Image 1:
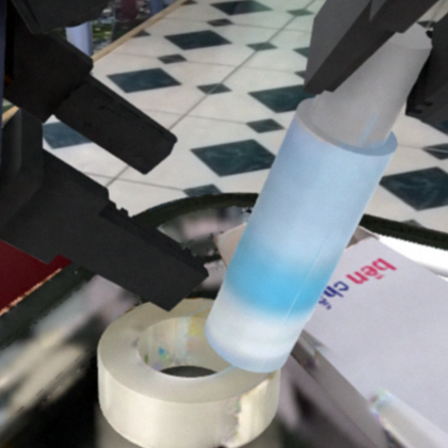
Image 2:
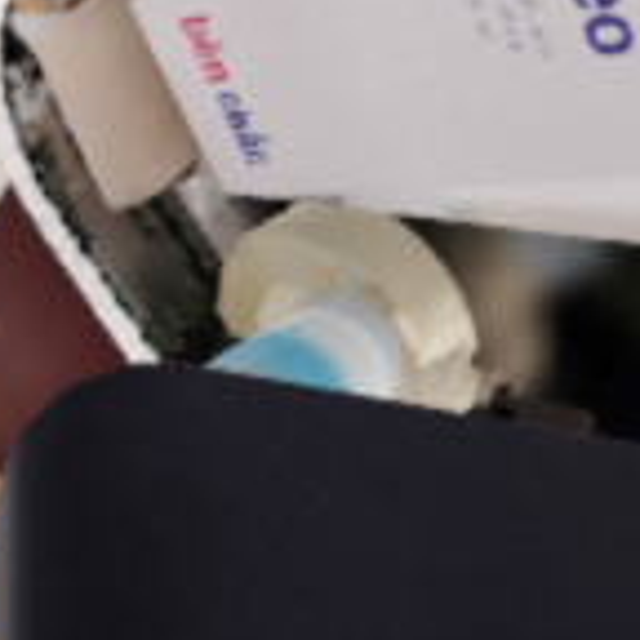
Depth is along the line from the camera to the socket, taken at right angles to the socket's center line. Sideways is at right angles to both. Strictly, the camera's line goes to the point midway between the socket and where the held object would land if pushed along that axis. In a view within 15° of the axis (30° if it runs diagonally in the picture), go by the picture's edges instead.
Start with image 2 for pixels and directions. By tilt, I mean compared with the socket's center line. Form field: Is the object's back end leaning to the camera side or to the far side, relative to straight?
The back end leans 18° to the camera side.
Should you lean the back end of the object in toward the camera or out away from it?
away
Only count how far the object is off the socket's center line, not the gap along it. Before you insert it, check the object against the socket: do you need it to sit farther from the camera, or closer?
Farther
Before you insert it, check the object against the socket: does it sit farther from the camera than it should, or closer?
Closer
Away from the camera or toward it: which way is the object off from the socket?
toward
